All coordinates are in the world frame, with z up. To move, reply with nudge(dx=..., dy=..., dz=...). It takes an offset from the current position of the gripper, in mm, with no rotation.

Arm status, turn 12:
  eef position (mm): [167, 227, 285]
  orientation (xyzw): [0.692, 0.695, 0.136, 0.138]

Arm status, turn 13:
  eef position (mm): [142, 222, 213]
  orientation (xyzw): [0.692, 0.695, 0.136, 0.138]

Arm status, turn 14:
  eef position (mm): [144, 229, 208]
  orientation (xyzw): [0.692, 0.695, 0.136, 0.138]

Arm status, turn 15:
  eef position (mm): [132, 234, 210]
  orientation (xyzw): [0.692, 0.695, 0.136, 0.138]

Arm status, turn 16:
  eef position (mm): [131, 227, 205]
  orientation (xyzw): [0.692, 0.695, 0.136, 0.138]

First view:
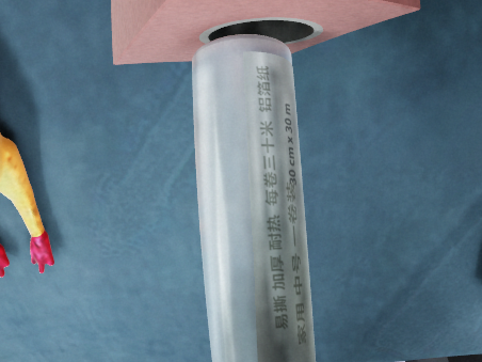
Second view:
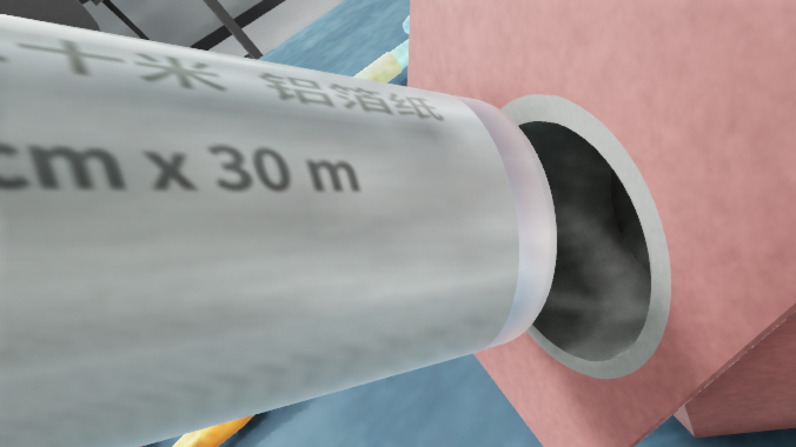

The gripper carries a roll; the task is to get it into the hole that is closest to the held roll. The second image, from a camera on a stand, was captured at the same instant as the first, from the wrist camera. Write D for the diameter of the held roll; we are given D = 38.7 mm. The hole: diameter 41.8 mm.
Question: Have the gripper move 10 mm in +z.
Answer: nudge(dx=0, dy=0, dz=10)
